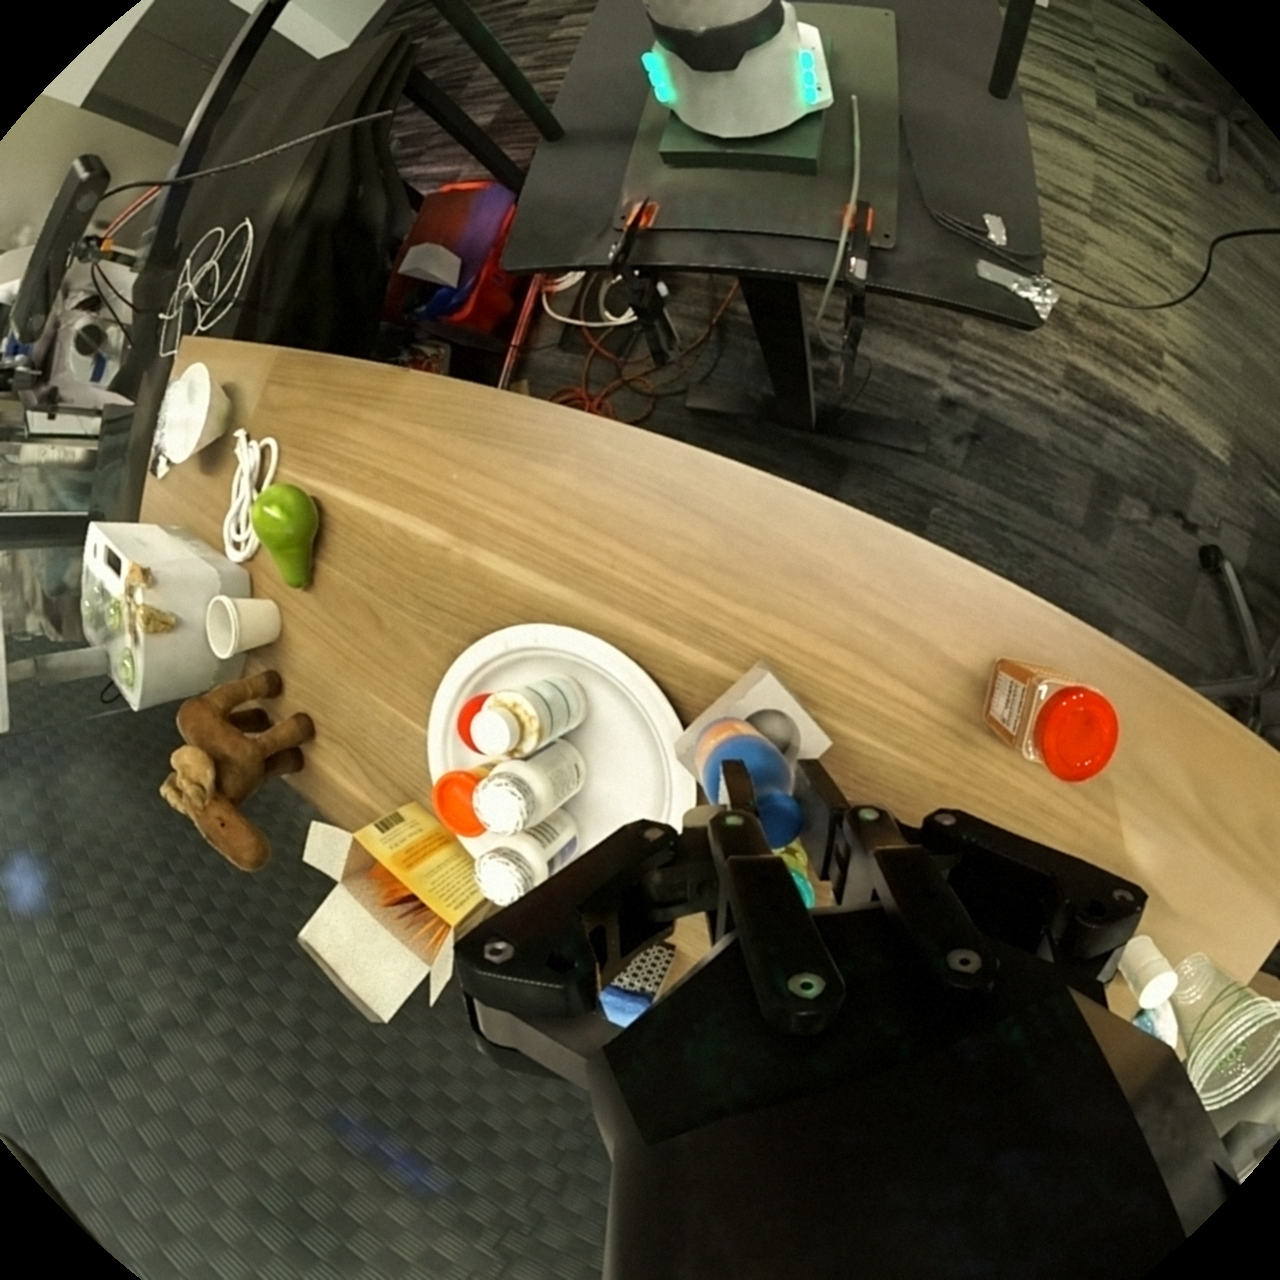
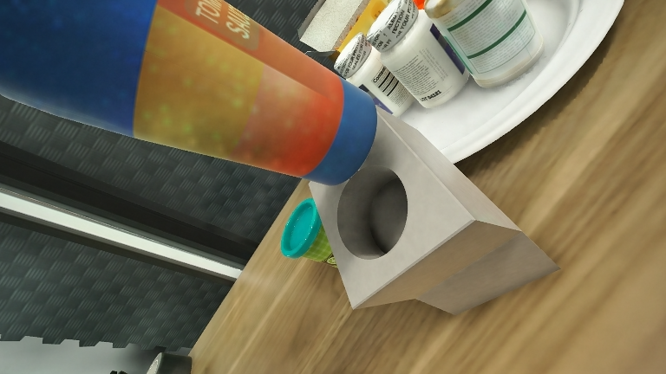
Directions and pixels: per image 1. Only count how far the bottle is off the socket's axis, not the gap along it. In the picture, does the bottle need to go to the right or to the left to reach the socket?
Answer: It needs to go to the right.
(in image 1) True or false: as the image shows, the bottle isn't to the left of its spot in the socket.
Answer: False
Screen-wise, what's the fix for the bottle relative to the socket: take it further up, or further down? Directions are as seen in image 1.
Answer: Take it further up on the screen.
